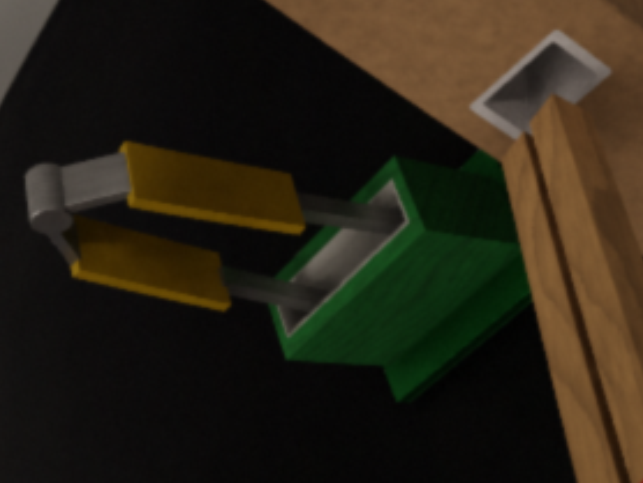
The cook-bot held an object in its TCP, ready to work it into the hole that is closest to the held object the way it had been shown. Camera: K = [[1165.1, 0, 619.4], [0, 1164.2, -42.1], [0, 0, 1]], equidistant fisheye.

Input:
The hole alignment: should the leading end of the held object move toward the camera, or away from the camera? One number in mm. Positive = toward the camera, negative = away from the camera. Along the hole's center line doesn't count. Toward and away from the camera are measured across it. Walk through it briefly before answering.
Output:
Leading end at [545, 136], hole at [540, 89]
Gap along the axis ≈ 8.2 mm
Pushed straight in, it lands at [543, 101]
Its miss has a component of 11.6 px away from the camera
Scale that way ≈ 5.32 px/mm
Offset = 11.6 / 5.32 = 2.2 mm
Answer: +2.2
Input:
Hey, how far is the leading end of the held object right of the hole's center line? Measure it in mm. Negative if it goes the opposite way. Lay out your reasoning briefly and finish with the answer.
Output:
Leading end at [545, 136], hole at [540, 89]
Gap along the axis ≈ 8.2 mm
Pushed straight in, it lands at [543, 101]
Its miss has a component of 3.0 px right
Scale that way ≈ 6.77 px/mm
Offset = 3.0 / 6.77 = 0.4 mm
Answer: +0.4
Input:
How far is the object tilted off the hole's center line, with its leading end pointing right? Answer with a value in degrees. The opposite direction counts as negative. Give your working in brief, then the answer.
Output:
Leading end at [545, 136]
50 mm back along its center line: [618, 382]
If it were straight, that would be at [564, 422]
The difference has a component of 56.2 px right
At about 9.15 px/mm, that's 56.2 / 9.15 = 6.1 mm
Its tail end leans asin(6.1 / 50) = 7° that way, so its leading end points left
Answer: -7
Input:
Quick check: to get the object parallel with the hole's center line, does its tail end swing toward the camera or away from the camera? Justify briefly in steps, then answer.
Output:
If it were straight, the object would be seen about 40° from end-on
It's seen about 34° from end-on
Its tail end leans 40 - 34 = 6° toward the camera, so its leading end points away from the camera
Answer: away
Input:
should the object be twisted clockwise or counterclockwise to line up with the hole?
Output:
clockwise
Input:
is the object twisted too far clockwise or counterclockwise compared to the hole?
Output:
counterclockwise
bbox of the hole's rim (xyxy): [482, 40, 598, 135]
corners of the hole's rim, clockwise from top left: [482, 103], [553, 40], [598, 74], [527, 135]
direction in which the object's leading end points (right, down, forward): [-0.21, -0.41, 0.89]
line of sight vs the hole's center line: 38 degrees
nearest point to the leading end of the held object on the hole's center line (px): [541, 125]
